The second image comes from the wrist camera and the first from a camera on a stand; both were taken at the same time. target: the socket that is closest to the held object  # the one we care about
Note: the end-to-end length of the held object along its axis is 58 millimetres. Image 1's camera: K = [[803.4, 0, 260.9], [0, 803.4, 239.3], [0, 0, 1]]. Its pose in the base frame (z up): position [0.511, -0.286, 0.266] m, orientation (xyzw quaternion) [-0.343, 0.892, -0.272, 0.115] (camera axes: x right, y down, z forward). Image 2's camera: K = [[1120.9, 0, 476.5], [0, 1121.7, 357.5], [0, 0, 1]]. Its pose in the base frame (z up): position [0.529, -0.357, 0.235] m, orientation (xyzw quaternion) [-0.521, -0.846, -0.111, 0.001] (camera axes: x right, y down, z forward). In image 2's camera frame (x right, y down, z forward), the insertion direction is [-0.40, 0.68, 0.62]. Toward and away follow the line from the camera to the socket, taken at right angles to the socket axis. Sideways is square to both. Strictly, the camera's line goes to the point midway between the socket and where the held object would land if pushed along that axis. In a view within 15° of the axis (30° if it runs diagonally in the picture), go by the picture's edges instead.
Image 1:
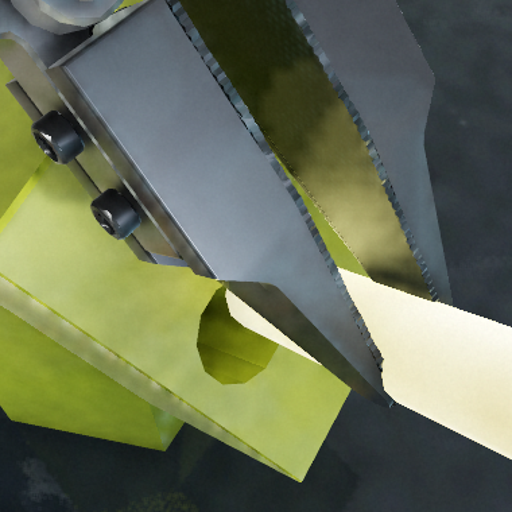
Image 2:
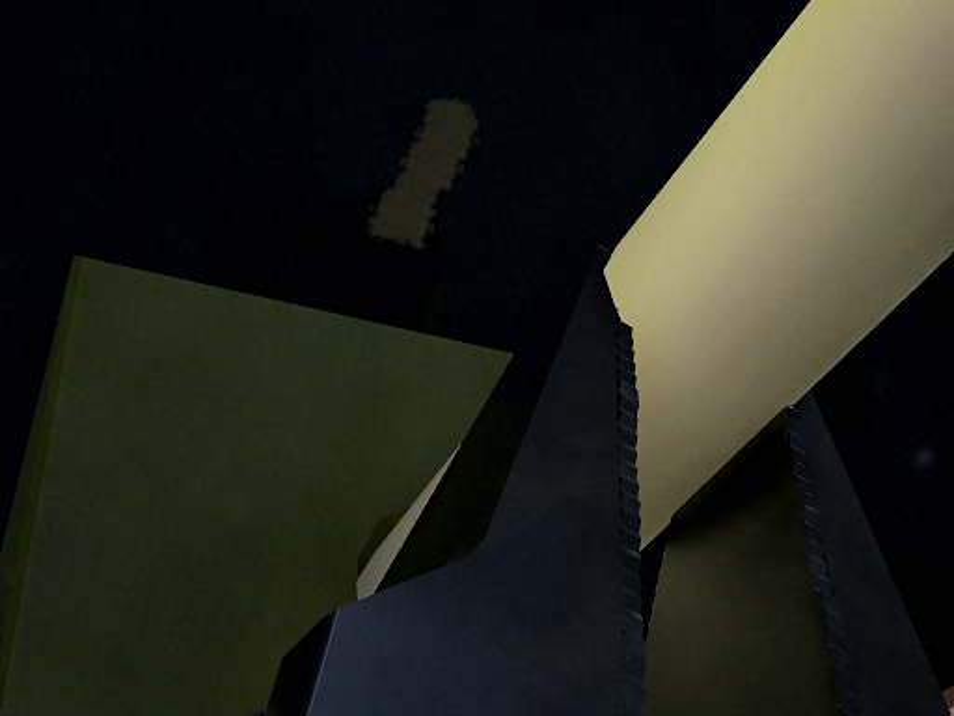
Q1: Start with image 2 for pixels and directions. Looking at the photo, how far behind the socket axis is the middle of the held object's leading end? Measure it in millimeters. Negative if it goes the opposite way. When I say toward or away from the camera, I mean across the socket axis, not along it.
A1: -10

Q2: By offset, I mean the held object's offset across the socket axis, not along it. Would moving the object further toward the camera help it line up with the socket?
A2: No

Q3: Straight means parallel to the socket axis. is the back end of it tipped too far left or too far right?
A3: right

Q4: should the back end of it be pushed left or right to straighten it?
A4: left
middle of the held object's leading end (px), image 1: (261, 286)
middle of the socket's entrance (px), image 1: (241, 330)
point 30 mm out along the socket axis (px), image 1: (374, 376)
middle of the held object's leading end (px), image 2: (437, 616)
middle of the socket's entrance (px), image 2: (460, 593)
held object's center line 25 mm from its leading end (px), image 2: (618, 417)
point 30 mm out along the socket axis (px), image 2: (625, 362)
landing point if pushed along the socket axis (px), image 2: (404, 663)
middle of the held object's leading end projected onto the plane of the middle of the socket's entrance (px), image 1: (233, 278)

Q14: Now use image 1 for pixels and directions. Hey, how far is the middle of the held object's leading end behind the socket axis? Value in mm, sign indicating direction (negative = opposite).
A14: -5
